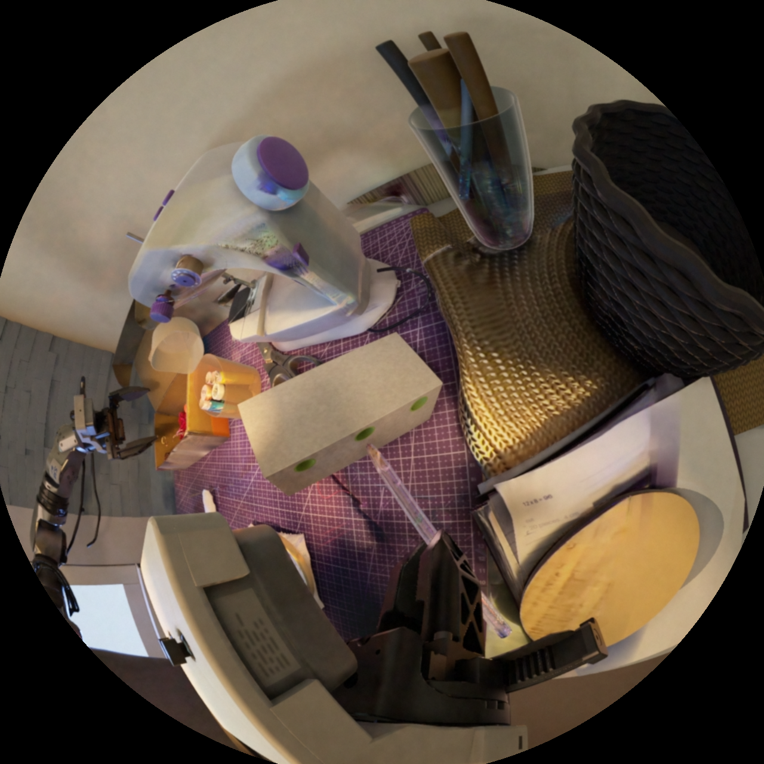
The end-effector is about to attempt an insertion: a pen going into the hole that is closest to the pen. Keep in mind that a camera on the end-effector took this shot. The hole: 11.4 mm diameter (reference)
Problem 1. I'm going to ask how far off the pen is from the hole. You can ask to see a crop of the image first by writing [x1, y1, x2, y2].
[340, 390, 440, 490]
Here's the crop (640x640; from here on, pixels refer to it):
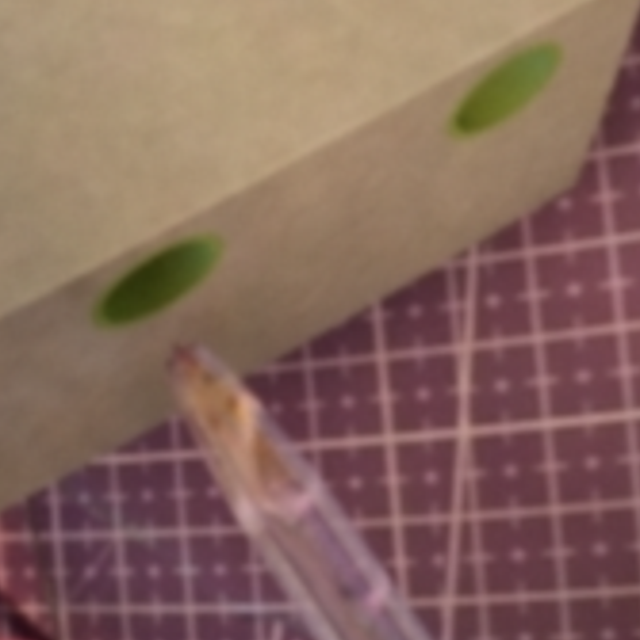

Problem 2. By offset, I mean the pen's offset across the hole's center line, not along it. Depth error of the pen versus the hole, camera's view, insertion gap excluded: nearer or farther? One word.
farther

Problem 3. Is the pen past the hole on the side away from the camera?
Yes
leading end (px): [176, 344]
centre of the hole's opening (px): [158, 282]
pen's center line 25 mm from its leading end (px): [323, 565]
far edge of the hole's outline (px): [171, 302]
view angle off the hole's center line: 68°
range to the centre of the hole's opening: 15.4 cm
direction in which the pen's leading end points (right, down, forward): [-0.53, -0.70, 0.47]
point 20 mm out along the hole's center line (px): [280, 465]
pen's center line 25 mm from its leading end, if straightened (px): [323, 565]
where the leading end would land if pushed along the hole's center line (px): [163, 325]
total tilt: 0°
